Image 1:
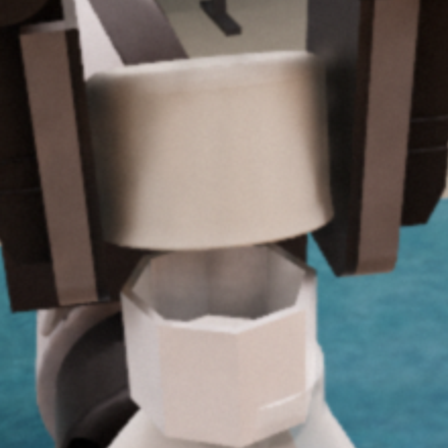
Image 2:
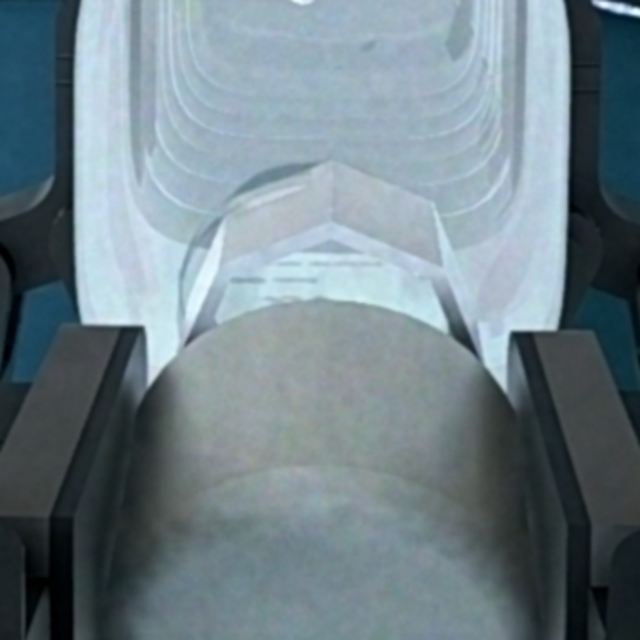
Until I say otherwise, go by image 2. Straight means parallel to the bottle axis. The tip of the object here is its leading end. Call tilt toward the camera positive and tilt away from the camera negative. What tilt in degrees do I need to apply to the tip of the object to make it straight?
-13°
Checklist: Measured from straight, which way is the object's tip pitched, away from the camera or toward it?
The tip is pitched 13° toward the camera.
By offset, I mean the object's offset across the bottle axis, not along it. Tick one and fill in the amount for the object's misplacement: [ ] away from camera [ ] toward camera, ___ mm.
Away from camera, 5.0 mm
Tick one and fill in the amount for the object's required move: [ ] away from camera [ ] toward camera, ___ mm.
Toward camera, 5.0 mm
